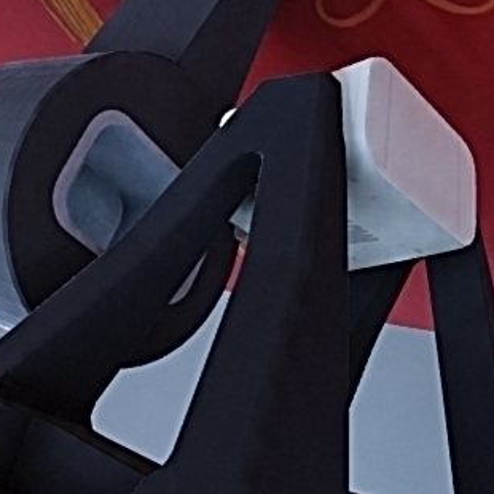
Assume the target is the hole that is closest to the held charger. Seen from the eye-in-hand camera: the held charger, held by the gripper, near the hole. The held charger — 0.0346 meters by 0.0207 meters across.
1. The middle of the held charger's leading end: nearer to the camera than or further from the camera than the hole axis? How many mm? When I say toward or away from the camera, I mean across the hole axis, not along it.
8.9 mm further

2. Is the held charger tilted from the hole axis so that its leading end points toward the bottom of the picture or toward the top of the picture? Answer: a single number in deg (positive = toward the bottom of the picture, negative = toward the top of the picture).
14.5

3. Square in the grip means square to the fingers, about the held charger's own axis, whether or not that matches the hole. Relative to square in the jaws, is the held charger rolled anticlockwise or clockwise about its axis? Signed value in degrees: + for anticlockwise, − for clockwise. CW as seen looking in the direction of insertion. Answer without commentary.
-1.6

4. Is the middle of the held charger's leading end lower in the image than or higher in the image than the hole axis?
higher

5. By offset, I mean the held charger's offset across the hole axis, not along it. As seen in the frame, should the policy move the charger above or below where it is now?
Below

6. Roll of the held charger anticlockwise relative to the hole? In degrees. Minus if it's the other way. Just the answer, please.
4.7
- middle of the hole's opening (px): [143, 212]
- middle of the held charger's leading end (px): [216, 212]
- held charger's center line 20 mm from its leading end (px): [297, 191]
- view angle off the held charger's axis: 46.9 degrees
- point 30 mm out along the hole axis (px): [266, 227]
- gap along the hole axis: 10.8 mm
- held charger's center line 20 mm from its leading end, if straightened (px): [302, 220]
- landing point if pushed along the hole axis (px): [176, 207]
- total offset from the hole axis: 9.0 mm
